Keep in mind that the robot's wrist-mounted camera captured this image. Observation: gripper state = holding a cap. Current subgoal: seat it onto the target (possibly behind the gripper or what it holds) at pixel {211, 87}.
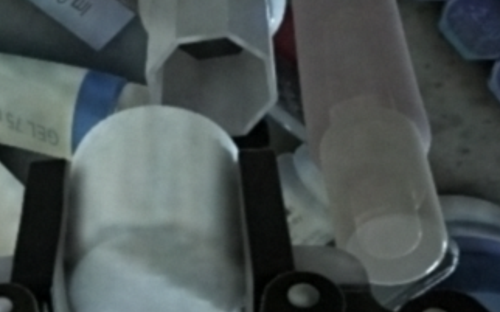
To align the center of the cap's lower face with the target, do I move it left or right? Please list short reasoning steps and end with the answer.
Leading end at (156, 171), target at (211, 87)
Gap along the axis ≈ 26.1 mm
Pushed straight on, it lands at (161, 98)
Its miss has a component of 49.8 px left
Scale that way ≈ 4.63 px/mm
Offset = 49.8 / 4.63 = 10.8 mm
Answer: Right
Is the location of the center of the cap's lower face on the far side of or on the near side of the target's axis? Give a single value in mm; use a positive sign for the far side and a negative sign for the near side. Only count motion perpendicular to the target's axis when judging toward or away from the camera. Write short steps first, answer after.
Leading end at (156, 171), target at (211, 87)
Gap along the axis ≈ 26.1 mm
Pushed straight on, it lands at (161, 98)
Its miss has a component of 11.8 px to the far side
Scale that way ≈ 3.85 px/mm
Offset = 11.8 / 3.85 = 3.1 mm
Answer: 3.1
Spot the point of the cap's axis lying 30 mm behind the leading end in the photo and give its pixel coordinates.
(154, 275)
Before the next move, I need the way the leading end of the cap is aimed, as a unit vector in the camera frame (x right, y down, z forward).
[0.08, -0.60, 0.79]
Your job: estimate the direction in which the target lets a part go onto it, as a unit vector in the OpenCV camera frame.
[0.10, -0.59, 0.80]
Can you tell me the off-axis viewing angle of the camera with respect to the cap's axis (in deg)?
38°
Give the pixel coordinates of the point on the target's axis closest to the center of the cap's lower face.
(211, 160)
